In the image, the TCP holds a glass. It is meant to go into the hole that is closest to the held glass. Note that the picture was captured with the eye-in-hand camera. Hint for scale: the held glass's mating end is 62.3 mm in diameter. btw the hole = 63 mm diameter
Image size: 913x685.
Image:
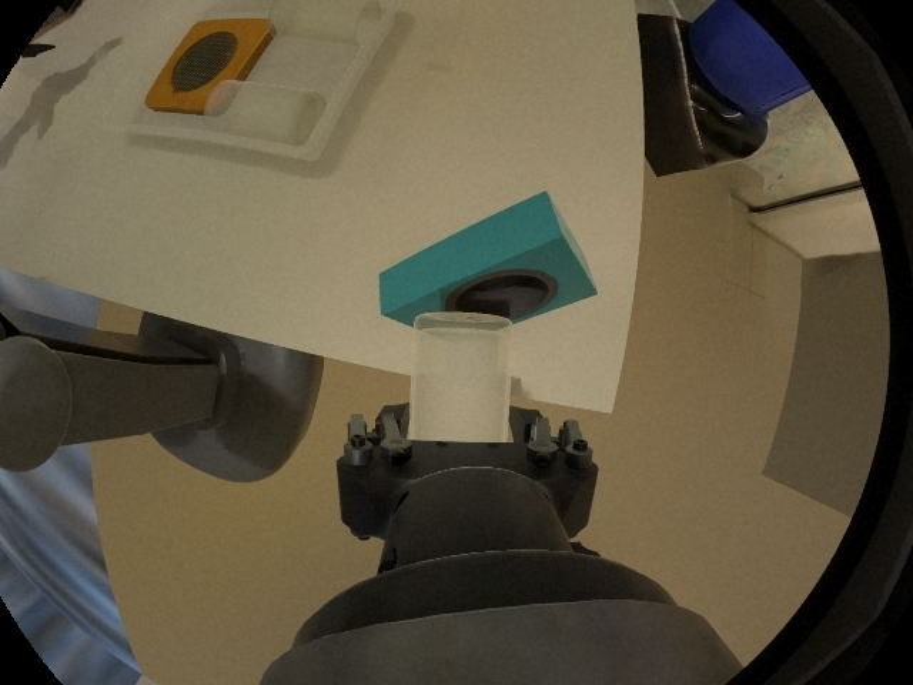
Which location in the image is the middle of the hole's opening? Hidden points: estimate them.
[502, 300]
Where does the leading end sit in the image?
[463, 317]
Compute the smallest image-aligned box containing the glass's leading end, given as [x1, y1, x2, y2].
[416, 311, 510, 322]
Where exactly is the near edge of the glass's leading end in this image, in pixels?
[456, 311]
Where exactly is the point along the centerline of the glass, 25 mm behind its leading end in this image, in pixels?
[461, 357]
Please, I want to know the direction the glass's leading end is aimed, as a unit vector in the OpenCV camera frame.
[0.05, -1.00, 0.04]
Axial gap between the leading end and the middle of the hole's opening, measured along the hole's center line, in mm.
10 mm
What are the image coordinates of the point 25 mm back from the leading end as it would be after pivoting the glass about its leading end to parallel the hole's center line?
[469, 354]
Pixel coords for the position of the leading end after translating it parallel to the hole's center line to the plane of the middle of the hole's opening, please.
[461, 303]
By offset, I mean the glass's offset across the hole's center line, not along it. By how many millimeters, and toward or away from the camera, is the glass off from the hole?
7 mm toward the camera.
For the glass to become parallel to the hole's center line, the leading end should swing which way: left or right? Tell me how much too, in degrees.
12.8° left
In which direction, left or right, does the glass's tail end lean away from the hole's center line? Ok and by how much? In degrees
12.8° left
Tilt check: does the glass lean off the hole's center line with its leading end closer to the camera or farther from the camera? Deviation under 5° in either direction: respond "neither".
closer
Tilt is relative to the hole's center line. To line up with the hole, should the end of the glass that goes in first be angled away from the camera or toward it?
away
